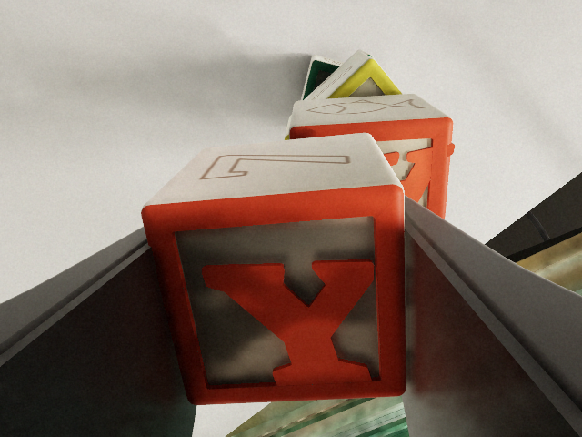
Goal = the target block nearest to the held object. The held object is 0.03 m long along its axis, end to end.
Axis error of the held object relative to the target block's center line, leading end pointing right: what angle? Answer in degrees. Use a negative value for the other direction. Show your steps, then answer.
Leading end at (293, 218)
30 mm back along its center line: (282, 311)
If it were straight, that would be at (284, 317)
The difference has a component of 0.3 px left
At about 8.06 px/mm, that's 0.3 / 8.06 = 0.0 mm
Its back end leans asin(0.0 / 30) = 0° that way
=> 0

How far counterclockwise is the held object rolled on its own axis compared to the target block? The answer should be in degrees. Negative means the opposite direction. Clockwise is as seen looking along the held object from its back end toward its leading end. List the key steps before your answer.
Across its leading end, its midline runs from (214, 225) to (375, 212)
Matched to the target block, that would run from (214, 221) to (375, 215)
So it's rolled about 3° counterclockwise
=> 3

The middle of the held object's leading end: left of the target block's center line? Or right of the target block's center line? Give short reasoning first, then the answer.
Leading end at (293, 218), target block at (370, 199)
Gap along the axis ≈ 5.8 mm
Pushed straight on, it lands at (294, 206)
Its miss has a component of 76.2 px left
Scale that way ≈ 5.11 px/mm
Offset = 76.2 / 5.11 = 14.9 mm
=> Left

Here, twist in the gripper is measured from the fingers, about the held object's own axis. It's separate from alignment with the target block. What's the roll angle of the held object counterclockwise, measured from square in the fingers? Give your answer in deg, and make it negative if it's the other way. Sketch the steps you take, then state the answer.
Across its leading end, its midline runs from (214, 225) to (375, 212)
Square in the fingers, that would run from (214, 223) to (375, 214)
So it's rolled about 2° counterclockwise
=> 2

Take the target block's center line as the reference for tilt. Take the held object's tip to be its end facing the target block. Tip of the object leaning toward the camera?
No

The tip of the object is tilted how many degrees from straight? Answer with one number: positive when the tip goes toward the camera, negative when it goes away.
-2°

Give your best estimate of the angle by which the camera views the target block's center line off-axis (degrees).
23 degrees

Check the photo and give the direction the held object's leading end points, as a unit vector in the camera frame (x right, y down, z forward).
[0.05, -0.38, 0.92]

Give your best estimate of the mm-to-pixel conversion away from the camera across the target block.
4.8
